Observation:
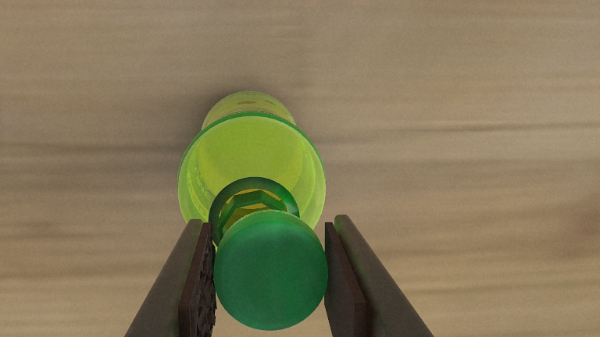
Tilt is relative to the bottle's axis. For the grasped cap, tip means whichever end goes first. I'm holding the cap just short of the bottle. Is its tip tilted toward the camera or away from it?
Away from the camera.

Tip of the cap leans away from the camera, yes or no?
Yes

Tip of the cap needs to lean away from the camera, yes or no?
No

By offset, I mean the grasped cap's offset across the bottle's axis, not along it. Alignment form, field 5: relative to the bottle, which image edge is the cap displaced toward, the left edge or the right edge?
Right edge

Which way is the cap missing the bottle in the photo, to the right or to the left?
It's missing it to the right.

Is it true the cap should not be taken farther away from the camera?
No
